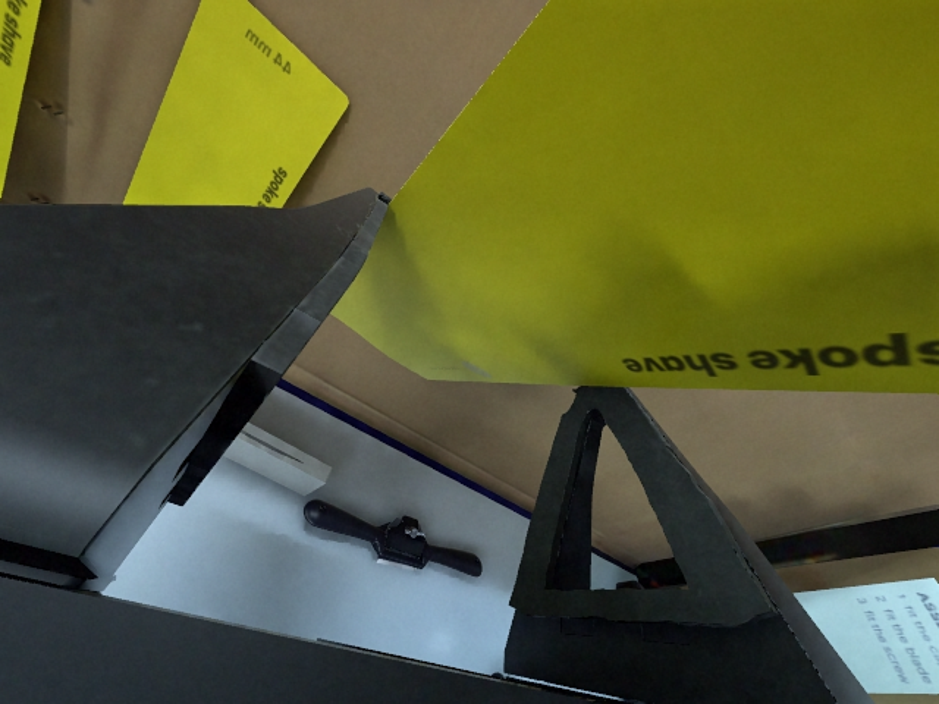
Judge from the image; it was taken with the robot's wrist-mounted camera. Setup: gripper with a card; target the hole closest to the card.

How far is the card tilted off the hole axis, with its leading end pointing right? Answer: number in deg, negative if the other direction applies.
7
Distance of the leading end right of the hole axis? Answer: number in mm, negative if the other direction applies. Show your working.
Leading end at [373, 344], hole at [260, 441]
Gap along the axis ≈ 159.1 mm
Pushed straight in, it lands at [261, 443]
Its miss has a component of 2.1 px right
Scale that way ≈ 1.37 px/mm
Offset = 2.1 / 1.37 = 1.5 mm
=> 1.5
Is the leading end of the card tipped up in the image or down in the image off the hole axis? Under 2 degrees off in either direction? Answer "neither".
Up
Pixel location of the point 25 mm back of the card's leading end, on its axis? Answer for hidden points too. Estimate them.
[387, 340]
